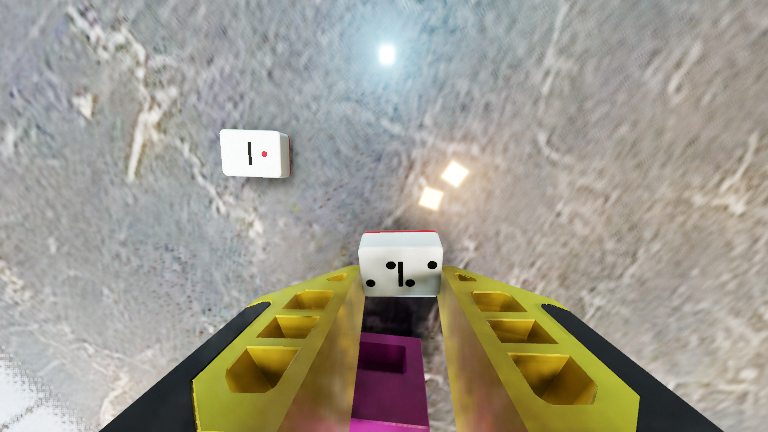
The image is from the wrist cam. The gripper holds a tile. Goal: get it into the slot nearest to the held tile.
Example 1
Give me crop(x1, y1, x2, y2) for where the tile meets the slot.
crop(330, 180, 550, 400)
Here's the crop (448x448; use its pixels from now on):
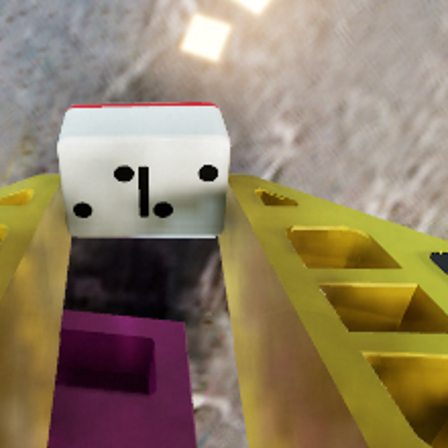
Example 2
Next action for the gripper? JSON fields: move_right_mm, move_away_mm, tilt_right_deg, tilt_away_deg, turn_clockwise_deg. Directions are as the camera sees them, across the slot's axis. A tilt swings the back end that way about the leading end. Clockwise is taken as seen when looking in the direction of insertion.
{"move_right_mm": -8.0, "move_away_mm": -0.2, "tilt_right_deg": 7, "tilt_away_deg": 3, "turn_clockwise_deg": 0}
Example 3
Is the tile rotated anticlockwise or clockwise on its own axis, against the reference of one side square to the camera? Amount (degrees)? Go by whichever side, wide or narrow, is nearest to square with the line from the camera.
0 degrees
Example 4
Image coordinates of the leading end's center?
(144, 215)
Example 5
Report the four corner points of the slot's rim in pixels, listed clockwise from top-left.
(31, 325), (154, 338), (156, 395), (18, 381)
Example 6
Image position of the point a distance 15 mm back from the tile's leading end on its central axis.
(143, 150)
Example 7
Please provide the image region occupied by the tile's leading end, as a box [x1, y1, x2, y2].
[66, 193, 224, 240]
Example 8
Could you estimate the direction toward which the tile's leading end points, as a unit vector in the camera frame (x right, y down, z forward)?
[0.05, 0.91, 0.42]
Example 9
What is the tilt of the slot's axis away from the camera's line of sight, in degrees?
37
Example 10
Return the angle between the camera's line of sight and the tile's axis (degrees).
49
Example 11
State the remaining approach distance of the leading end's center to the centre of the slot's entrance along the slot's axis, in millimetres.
41 mm
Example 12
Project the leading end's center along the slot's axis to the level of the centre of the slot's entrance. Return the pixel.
(125, 362)
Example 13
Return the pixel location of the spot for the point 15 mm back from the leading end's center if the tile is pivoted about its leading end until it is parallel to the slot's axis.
(152, 149)
